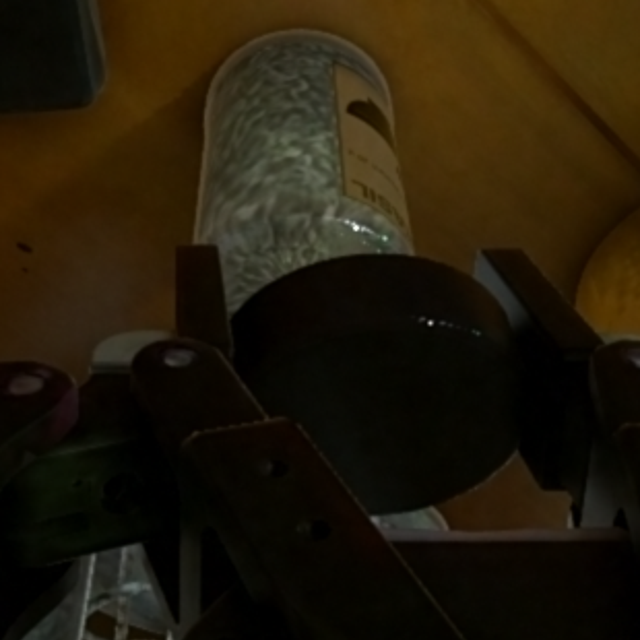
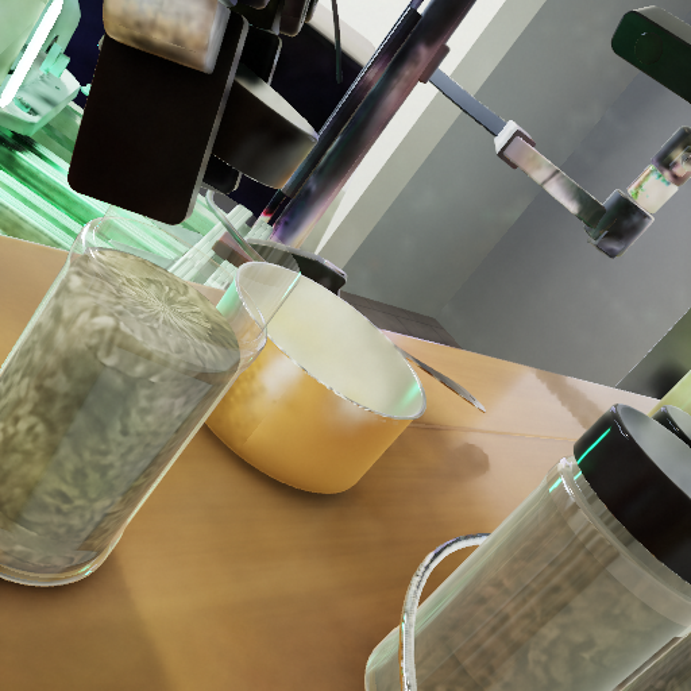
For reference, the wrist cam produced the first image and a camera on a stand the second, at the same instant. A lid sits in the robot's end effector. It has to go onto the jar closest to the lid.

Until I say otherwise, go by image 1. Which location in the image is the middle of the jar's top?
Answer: (302, 314)
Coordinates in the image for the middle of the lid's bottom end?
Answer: (361, 360)
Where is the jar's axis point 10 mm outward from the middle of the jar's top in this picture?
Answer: (303, 353)
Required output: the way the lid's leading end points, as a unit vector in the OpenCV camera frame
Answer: [0.01, -0.61, 0.79]
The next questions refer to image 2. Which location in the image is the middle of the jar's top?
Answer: (182, 278)
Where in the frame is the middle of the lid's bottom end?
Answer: (194, 117)
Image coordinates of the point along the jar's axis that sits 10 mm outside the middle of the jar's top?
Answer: (208, 241)
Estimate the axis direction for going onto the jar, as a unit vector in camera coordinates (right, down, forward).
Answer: [-0.59, 0.74, 0.34]
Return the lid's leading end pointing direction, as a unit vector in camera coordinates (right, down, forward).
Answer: [-0.63, 0.73, 0.25]
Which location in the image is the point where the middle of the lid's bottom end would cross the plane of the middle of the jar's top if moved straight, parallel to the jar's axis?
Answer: (127, 224)
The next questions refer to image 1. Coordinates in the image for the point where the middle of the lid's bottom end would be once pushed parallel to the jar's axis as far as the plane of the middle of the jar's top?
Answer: (351, 247)
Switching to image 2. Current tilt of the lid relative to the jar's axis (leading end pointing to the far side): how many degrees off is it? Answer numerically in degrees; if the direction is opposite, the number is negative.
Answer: -4
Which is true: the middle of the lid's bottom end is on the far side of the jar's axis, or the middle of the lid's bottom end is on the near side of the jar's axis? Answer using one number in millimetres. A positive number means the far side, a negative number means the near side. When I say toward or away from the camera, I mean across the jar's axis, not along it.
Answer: +9
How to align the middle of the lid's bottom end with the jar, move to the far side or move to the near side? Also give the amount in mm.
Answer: 9 mm to the near side
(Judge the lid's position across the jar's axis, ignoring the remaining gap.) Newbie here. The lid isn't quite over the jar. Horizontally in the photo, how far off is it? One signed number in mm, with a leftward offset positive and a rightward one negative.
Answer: +16 mm
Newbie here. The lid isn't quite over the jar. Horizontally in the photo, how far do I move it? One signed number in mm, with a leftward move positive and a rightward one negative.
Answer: -16 mm
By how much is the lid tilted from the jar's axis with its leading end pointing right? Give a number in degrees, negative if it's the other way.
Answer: -4
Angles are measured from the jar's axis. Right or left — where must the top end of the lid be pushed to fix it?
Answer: It must be pushed to the left.
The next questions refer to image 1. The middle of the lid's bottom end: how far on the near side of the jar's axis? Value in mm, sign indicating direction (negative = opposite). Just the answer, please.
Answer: +15
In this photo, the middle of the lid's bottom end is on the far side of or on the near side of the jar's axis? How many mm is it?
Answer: 15 mm to the near side
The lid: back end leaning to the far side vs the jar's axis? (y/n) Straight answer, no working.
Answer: Yes
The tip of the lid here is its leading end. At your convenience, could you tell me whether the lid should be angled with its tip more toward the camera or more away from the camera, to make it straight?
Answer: Away
